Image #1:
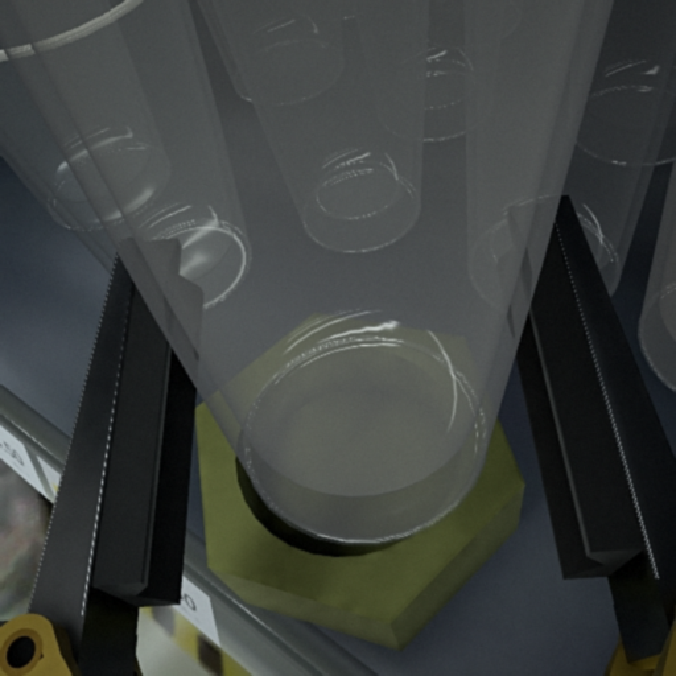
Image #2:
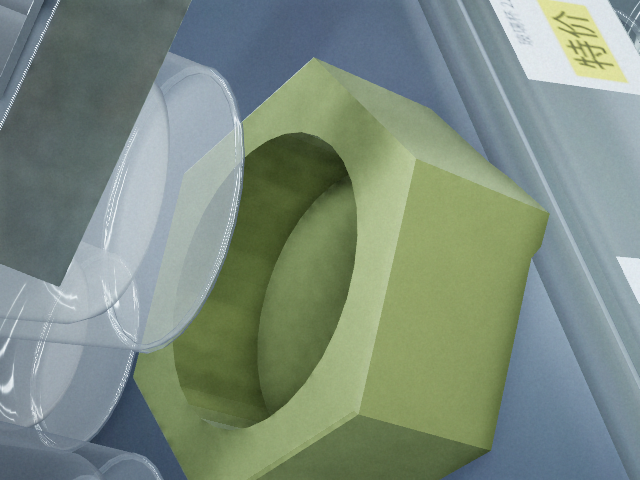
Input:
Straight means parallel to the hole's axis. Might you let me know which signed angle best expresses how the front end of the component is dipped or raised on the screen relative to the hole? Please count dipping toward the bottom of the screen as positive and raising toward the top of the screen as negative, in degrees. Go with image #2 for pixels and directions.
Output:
-4.6°

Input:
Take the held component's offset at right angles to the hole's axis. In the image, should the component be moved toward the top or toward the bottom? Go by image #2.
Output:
Bottom

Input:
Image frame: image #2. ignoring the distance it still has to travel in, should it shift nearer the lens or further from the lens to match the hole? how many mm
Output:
nearer the lens, 7.4 mm

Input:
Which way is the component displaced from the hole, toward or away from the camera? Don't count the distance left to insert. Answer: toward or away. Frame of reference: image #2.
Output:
away

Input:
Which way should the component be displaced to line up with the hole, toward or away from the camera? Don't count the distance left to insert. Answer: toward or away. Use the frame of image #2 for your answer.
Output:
toward

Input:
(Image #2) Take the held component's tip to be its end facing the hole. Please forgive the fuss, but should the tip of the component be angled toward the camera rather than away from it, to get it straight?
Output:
No
